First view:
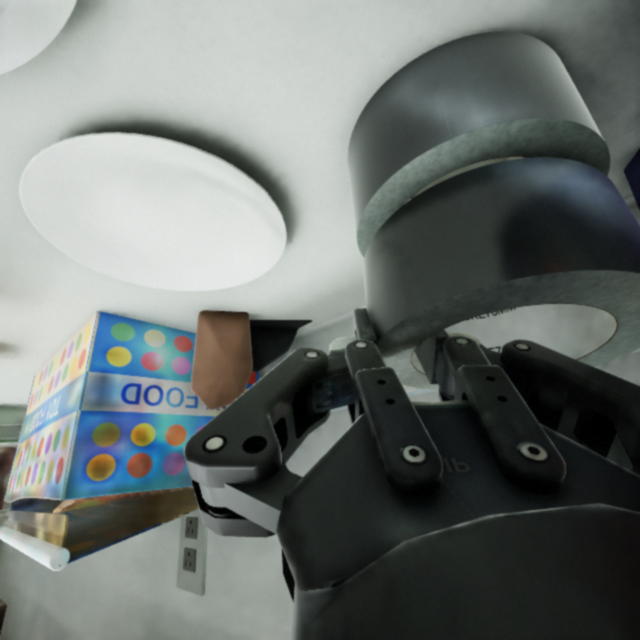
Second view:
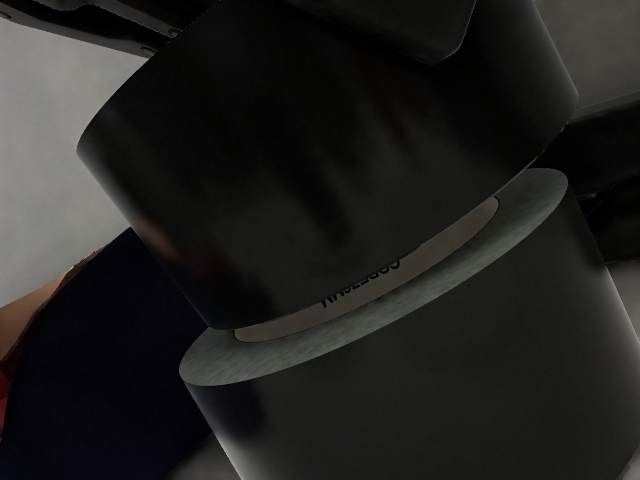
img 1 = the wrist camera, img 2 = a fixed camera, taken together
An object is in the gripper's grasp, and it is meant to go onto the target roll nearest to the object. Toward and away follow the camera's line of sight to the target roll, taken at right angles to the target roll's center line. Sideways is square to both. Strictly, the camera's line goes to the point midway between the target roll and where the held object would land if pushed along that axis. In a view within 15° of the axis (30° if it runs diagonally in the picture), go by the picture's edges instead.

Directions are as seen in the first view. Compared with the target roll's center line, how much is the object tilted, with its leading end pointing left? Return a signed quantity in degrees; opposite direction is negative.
-0.2
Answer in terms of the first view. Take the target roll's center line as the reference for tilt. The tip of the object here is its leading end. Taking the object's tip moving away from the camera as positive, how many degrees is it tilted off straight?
7.5°
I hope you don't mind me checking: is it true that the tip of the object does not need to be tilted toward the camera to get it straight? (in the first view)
No
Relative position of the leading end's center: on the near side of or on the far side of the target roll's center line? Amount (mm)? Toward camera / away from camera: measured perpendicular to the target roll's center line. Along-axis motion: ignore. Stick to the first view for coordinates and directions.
far side, 13 mm
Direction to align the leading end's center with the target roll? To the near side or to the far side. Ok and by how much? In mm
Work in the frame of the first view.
near side, 13 mm
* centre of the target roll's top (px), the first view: x=469, y=223
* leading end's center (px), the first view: x=477, y=257
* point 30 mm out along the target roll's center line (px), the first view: x=485, y=277
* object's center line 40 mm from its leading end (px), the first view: x=497, y=328
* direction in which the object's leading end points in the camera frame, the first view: [0.00, -0.87, 0.48]
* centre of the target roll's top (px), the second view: x=360, y=260
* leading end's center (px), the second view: x=372, y=201
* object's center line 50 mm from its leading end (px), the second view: x=273, y=44
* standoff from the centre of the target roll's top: 12 mm
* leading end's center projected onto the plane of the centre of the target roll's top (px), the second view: x=391, y=238
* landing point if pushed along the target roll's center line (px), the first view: x=471, y=237
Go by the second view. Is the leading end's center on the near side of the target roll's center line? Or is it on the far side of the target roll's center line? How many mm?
far side, 8 mm
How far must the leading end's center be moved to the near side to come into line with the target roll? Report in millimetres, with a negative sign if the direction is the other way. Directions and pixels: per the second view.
8
